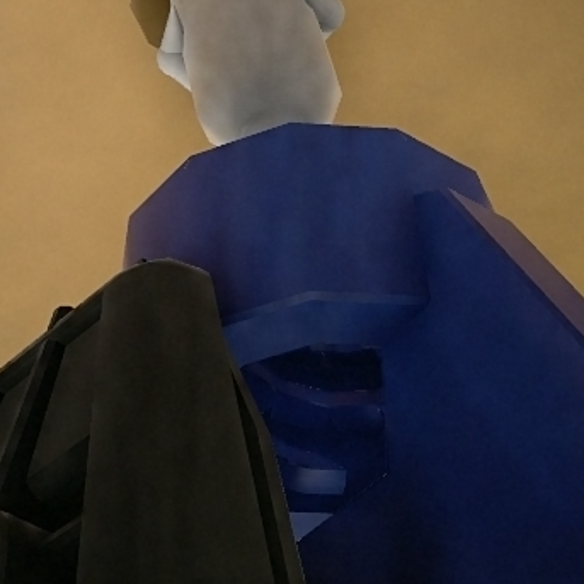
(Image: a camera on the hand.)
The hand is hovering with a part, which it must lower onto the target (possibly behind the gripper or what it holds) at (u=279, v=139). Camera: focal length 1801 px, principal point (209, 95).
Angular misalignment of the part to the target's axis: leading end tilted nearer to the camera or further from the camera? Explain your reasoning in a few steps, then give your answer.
Leading end at (310, 253)
10 mm back along its center line: (327, 396)
If it were straight, that would be at (350, 396)
The difference has a component of 4.4 px nearer to the camera
At about 11.26 px/mm, that's 4.4 / 11.26 = 0.4 mm
Its back end leans asin(0.4 / 10) = 2° that way, so its leading end points further from the camera
So: further

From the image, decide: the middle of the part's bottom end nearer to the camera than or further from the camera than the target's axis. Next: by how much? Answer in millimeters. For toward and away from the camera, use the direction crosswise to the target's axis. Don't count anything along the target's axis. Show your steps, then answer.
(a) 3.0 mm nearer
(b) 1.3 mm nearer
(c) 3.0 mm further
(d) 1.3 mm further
Leading end at (310, 253), target at (279, 139)
Gap along the axis ≈ 12.1 mm
Pushed straight on, it lands at (270, 106)
Its miss has a component of 34.3 px nearer to the camera
Scale that way ≈ 11.32 px/mm
Offset = 34.3 / 11.32 = 3.0 mm
So: a
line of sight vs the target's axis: 46°
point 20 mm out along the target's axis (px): (350, 397)
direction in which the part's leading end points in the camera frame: [-0.04, -0.68, 0.73]
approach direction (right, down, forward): [-0.17, -0.68, 0.71]
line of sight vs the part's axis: 48°
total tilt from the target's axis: 7°
